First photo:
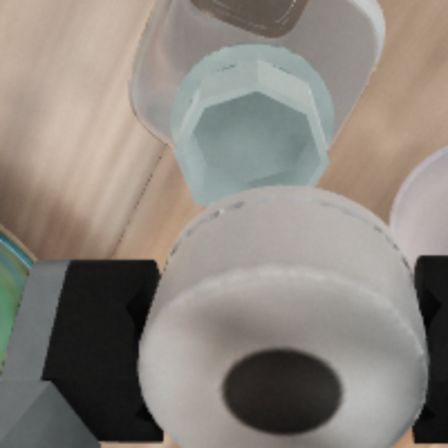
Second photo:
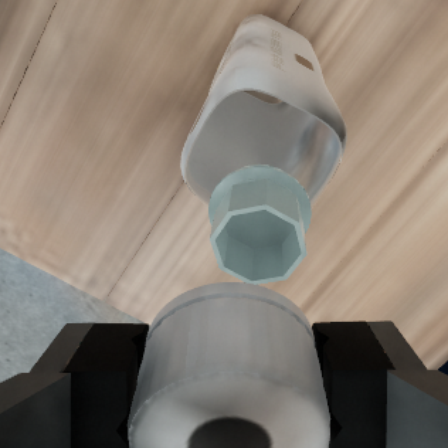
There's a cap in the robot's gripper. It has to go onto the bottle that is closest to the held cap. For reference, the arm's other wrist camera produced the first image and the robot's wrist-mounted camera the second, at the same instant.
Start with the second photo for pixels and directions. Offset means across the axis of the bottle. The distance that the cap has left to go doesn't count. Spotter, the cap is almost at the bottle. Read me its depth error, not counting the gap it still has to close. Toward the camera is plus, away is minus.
+4 mm
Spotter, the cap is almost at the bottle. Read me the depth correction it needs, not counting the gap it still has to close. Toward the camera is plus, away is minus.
-4 mm
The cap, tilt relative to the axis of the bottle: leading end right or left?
left
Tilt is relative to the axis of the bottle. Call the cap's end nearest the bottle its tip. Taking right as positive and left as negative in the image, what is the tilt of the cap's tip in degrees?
-4°
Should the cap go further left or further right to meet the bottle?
right
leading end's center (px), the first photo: (287, 296)
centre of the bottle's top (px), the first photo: (251, 156)
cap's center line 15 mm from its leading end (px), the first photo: (283, 379)
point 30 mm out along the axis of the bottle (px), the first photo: (250, 254)
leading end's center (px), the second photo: (230, 346)
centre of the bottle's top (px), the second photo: (258, 247)
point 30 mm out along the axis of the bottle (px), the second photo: (254, 342)
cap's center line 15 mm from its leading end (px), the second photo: (229, 429)
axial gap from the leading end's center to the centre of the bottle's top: 34 mm
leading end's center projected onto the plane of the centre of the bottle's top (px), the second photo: (241, 234)
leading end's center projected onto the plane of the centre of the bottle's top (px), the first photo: (279, 174)
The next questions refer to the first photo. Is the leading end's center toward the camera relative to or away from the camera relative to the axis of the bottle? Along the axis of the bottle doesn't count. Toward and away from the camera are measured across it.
away
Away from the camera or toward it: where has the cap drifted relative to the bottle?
Away from it
